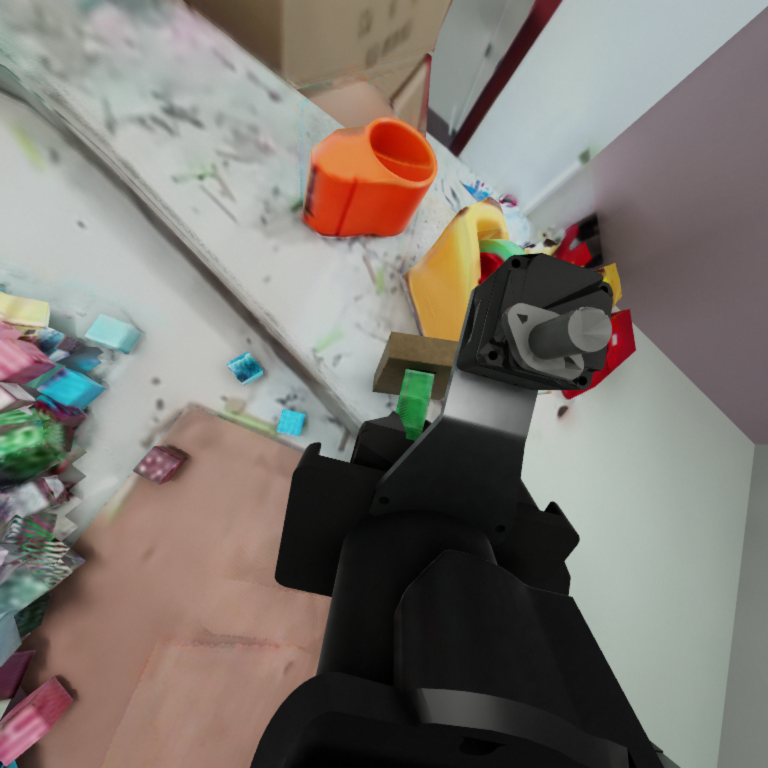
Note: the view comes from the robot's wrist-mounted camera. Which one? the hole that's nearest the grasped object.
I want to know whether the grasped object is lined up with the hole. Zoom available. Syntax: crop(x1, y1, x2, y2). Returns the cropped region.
crop(370, 330, 510, 470)
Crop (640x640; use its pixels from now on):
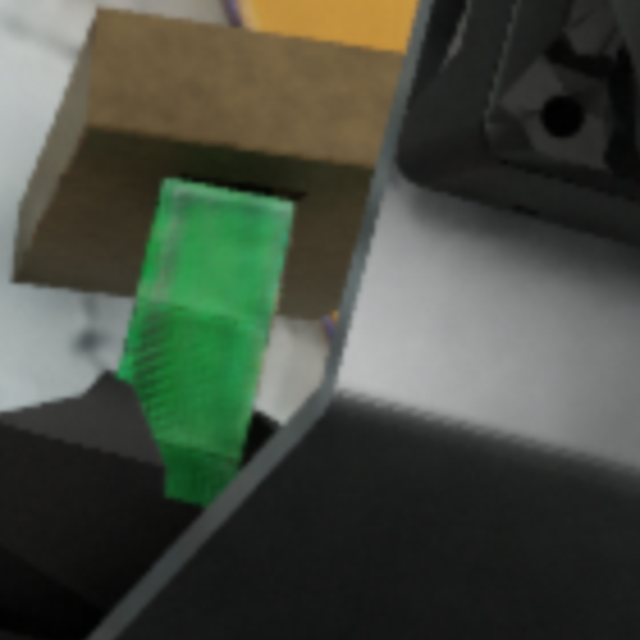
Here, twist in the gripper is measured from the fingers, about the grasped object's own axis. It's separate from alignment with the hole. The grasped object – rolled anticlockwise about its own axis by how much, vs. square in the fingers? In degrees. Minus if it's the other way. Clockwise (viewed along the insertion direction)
16
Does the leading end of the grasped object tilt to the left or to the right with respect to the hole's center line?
right
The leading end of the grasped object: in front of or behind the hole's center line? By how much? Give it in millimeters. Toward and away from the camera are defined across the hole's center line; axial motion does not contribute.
Can't tell exactly from this view: probably between 19 mm in front and 7 mm in front. A closer look or another angle would help.
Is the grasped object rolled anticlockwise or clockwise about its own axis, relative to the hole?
anticlockwise
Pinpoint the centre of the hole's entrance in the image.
[227, 200]
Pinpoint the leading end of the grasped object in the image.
[230, 208]
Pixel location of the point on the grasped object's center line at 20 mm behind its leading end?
[203, 328]
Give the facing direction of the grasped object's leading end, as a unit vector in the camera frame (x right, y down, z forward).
[0.24, -0.94, 0.23]
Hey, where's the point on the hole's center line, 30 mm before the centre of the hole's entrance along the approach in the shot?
[214, 378]
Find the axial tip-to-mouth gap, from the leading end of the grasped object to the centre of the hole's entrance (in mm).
4
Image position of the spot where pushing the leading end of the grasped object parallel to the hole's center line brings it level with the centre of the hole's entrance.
[231, 185]
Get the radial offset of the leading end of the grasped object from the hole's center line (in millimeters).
9
